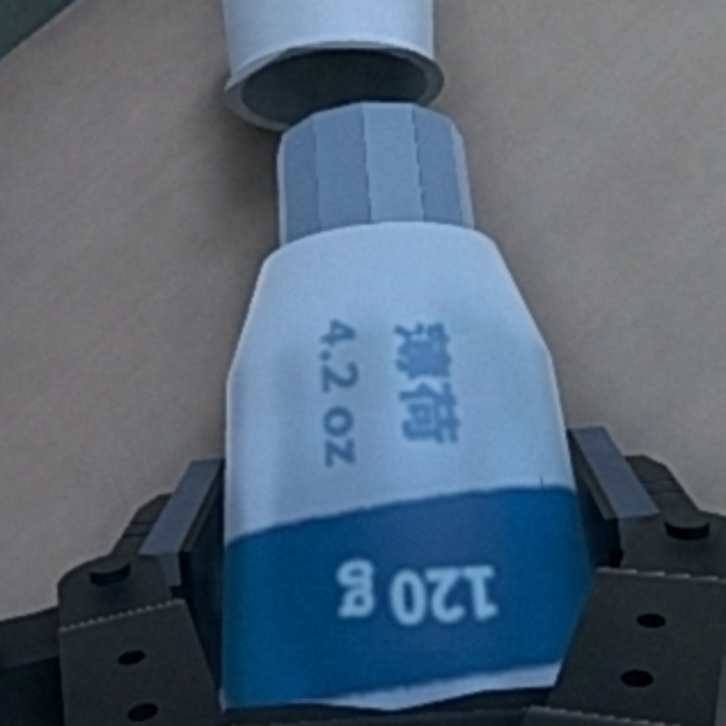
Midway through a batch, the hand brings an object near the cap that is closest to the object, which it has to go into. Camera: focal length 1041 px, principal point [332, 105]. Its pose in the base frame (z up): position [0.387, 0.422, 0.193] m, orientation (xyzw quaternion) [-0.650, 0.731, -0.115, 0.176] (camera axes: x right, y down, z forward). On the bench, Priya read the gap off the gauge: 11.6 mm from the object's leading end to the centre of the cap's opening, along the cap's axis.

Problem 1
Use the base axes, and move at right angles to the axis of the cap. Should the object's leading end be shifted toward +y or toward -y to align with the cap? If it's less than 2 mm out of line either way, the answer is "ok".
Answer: +y
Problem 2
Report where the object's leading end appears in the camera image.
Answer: [369, 147]
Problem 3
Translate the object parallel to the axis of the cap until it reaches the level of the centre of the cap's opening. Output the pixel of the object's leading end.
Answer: [364, 87]
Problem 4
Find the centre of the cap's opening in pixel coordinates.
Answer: [334, 91]
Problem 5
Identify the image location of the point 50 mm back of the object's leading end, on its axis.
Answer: [394, 437]
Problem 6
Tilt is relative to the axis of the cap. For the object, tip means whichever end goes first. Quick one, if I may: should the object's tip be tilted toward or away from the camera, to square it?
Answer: Toward
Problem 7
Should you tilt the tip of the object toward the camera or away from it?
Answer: toward
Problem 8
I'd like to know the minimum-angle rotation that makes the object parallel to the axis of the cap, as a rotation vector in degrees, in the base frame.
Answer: [0, -6, 0]
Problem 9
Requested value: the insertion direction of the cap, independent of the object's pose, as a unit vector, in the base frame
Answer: [1.00, -0.03, 0.00]
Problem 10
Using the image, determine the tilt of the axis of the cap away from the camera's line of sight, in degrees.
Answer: 65 deg
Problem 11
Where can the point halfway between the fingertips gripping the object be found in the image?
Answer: [402, 515]
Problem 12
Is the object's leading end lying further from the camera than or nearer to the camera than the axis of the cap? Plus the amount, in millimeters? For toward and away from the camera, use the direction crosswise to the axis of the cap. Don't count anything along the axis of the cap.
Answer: nearer, 0.7 mm
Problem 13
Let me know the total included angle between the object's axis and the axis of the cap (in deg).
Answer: 6 deg
